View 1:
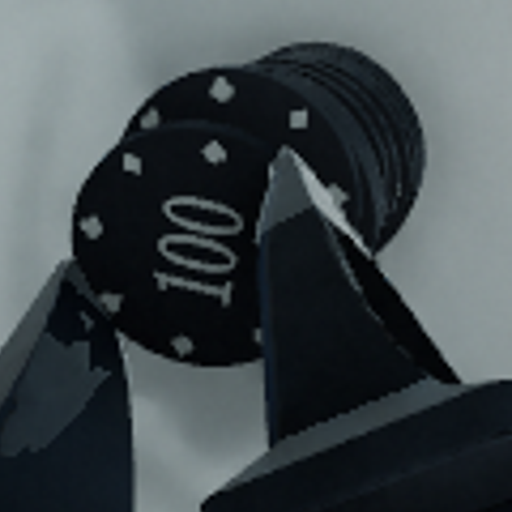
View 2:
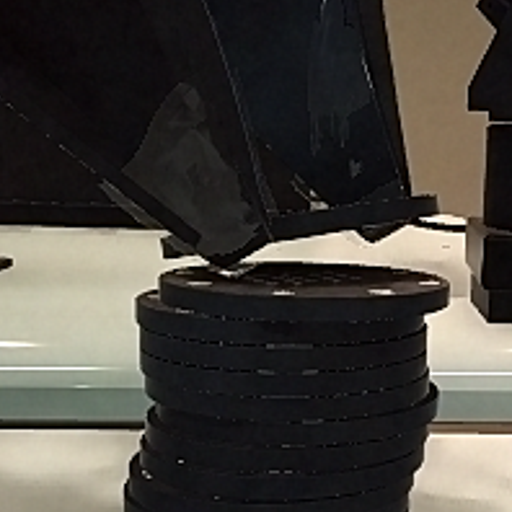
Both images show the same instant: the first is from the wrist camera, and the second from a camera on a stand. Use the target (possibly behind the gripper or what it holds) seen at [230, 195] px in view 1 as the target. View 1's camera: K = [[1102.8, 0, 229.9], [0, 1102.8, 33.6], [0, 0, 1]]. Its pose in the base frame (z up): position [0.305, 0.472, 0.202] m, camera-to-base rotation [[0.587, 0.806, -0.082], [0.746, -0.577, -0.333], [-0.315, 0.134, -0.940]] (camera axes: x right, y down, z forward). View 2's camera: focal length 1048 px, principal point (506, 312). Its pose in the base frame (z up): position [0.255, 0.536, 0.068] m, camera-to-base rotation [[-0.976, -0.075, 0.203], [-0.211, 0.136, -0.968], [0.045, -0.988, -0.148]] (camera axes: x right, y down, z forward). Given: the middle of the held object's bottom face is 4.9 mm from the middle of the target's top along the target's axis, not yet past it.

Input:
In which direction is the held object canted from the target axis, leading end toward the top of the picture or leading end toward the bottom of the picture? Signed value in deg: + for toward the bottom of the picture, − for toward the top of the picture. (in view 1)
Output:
-10
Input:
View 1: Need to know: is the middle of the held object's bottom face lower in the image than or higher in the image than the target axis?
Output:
Lower
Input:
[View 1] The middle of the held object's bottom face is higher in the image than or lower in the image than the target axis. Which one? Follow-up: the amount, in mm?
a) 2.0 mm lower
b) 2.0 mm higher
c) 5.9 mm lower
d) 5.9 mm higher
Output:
c
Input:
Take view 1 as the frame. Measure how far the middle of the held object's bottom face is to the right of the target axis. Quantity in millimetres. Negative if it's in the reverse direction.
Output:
-2.7
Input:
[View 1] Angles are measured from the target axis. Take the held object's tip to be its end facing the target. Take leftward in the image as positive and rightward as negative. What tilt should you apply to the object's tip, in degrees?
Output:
-7°
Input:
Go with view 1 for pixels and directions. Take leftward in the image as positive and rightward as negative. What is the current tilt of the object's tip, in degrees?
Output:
7°
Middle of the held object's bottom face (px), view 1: (202, 242)
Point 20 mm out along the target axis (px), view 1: (183, 236)
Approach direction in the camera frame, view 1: [0.32, -0.13, 0.94]
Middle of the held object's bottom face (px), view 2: (305, 237)
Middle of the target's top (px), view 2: (308, 277)
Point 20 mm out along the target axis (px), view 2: (310, 127)
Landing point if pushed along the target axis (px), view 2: (304, 271)
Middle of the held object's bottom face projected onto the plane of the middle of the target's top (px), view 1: (213, 232)
